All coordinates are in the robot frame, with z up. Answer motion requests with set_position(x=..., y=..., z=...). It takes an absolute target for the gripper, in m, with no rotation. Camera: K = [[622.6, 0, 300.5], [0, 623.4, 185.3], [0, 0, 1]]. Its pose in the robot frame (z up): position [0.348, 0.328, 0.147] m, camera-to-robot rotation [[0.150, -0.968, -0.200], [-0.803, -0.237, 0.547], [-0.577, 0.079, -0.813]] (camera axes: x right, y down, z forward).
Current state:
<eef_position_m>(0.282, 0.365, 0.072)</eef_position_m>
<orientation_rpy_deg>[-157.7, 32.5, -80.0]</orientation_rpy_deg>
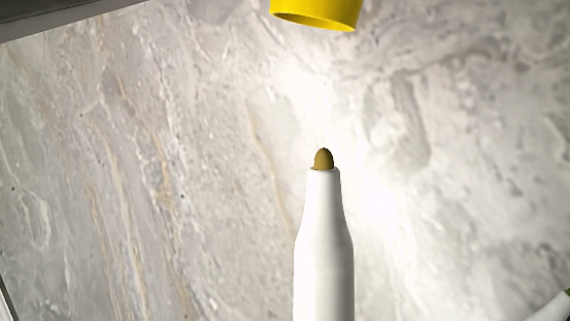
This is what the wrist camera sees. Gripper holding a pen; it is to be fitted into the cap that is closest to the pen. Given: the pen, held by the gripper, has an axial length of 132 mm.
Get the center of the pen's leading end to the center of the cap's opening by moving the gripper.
set_position(x=0.297, y=0.369, z=0.074)
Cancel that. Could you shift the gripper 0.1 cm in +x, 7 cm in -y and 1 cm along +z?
set_position(x=0.283, y=0.295, z=0.082)
